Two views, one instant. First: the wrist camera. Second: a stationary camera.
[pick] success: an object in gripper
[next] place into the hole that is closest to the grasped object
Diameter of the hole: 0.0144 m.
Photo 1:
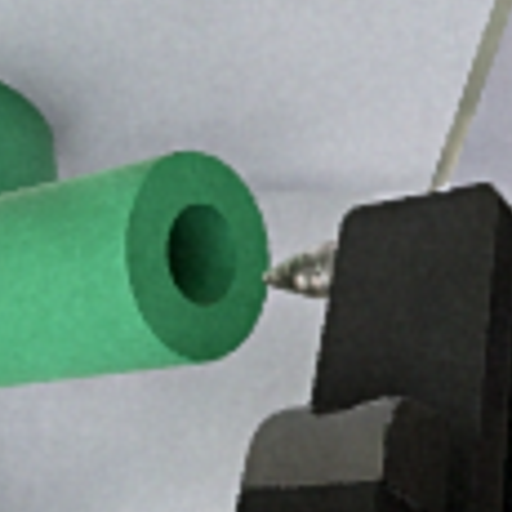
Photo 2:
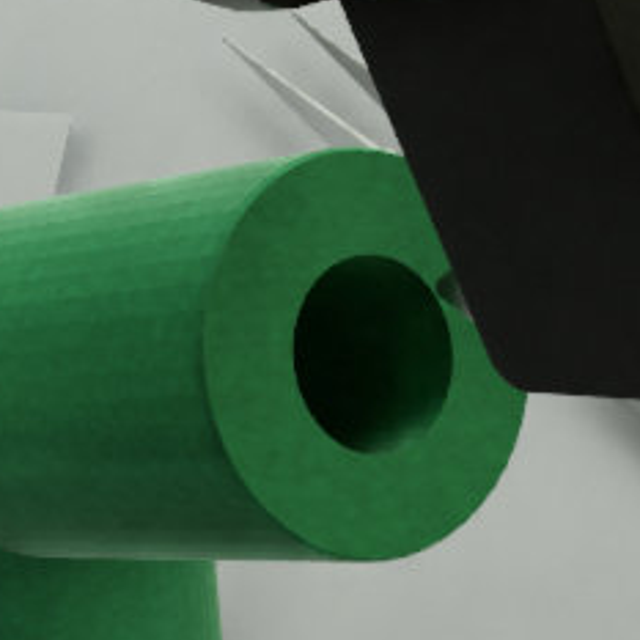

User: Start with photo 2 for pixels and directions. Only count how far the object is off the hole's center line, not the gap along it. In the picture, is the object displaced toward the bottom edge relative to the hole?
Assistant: No
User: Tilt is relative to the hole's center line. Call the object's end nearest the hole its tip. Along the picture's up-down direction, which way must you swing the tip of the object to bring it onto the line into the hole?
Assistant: Downward
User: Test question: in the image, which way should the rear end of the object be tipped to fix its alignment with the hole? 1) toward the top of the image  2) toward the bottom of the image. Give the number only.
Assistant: 1
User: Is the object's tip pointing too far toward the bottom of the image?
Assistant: No
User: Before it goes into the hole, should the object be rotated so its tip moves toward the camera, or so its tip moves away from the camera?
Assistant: It should be rotated so its tip moves toward the camera.
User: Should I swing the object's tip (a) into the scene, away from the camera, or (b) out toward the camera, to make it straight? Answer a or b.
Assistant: b
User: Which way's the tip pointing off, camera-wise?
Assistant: Away from the camera.
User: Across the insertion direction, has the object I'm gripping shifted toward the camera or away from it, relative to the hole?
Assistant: It has shifted toward the camera.
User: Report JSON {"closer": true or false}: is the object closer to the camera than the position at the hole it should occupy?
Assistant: {"closer": true}
